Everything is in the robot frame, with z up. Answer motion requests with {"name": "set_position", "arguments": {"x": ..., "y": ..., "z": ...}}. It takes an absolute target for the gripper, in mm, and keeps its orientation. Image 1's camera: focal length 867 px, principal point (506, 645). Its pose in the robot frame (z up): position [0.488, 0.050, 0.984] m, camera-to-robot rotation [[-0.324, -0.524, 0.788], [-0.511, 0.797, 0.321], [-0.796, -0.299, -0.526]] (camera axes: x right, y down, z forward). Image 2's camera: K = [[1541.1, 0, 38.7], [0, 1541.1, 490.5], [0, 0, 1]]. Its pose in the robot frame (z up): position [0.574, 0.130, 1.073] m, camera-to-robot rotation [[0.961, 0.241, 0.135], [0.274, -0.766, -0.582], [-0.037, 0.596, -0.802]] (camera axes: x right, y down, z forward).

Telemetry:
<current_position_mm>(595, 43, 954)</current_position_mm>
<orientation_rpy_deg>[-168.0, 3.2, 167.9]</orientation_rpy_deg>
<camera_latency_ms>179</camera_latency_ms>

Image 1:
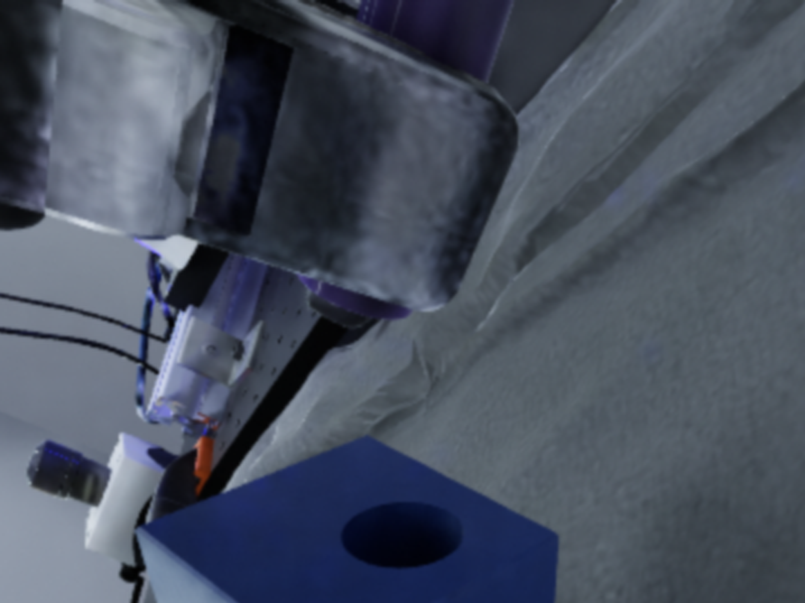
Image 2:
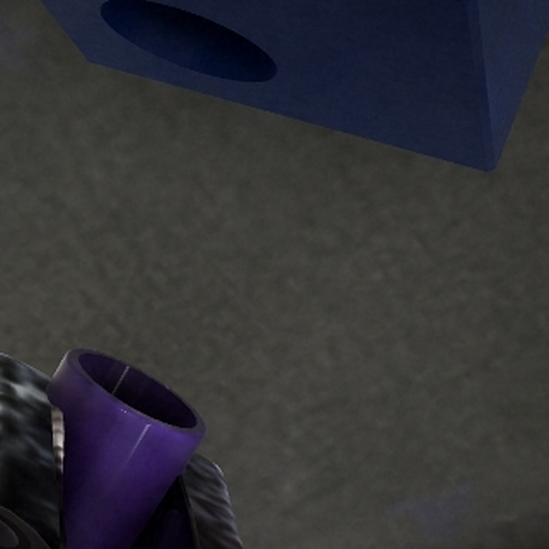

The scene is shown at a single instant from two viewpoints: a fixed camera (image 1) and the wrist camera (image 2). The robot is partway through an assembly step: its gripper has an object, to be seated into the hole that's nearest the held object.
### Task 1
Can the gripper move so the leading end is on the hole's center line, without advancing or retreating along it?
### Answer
{"name": "set_position", "arguments": {"x": 589, "y": 42, "z": 952}}
